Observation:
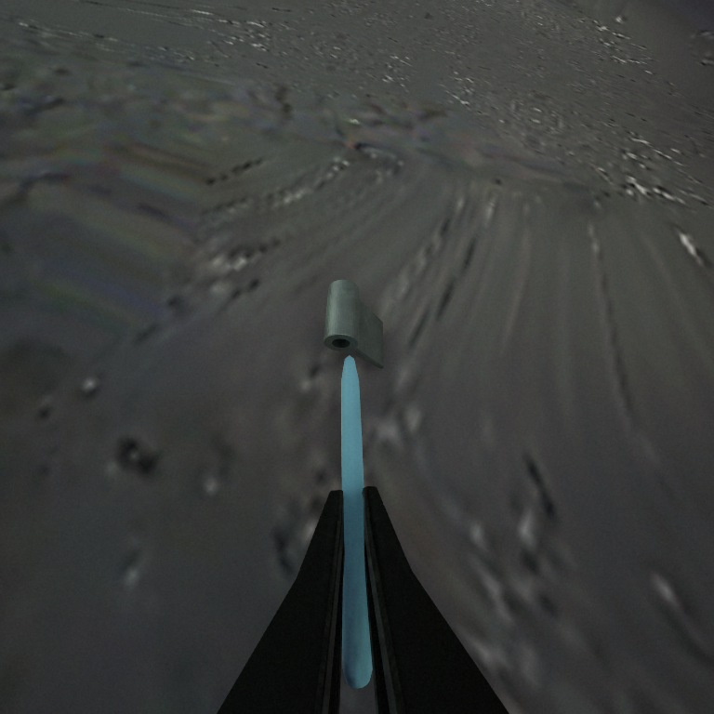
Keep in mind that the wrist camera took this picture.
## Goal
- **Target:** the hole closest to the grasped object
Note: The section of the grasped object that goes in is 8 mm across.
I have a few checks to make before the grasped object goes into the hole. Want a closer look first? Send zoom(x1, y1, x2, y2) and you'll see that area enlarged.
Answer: zoom(290, 320, 410, 440)
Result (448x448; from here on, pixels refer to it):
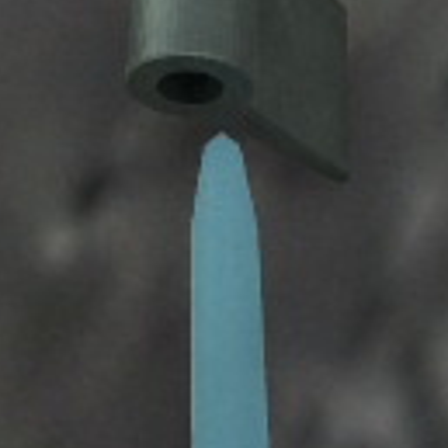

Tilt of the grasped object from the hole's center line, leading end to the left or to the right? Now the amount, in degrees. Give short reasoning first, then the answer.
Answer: Leading end at (221, 131)
30 mm back along its center line: (227, 374)
If it were straight, that would be at (212, 372)
The difference has a component of 16.3 px to the right
At about 8.84 px/mm, that's 16.3 / 8.84 = 1.8 mm
Its rear end leans asin(1.8 / 30) = 3° that way, so its leading end points to the left
=> Left, 3°

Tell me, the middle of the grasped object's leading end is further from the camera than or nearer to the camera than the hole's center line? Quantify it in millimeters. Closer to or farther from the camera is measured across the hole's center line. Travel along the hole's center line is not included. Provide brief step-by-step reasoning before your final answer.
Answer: Leading end at (221, 131), hole at (190, 88)
Gap along the axis ≈ 5.3 mm
Pushed straight in, it lands at (222, 94)
Its miss has a component of 5.0 px further from the camera
Scale that way ≈ 3.72 px/mm
Offset = 5.0 / 3.72 = 1.3 mm
=> Further, 1.3 mm

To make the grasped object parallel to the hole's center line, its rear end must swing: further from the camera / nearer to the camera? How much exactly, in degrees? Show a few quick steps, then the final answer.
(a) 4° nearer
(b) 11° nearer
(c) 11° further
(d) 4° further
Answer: If it were straight, the grasped object would be seen about 64° from end-on
It's seen about 68° from end-on
Its rear end leans 68 - 64 = 4° further from the camera, so its leading end points nearer to the camera
=> a

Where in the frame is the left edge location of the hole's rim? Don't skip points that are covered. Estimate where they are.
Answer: (155, 86)

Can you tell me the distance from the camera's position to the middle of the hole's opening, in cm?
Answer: 11.5 cm

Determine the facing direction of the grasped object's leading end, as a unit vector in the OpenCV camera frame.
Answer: [-0.04, -0.93, 0.37]

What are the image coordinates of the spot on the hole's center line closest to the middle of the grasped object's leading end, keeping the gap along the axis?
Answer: (188, 125)
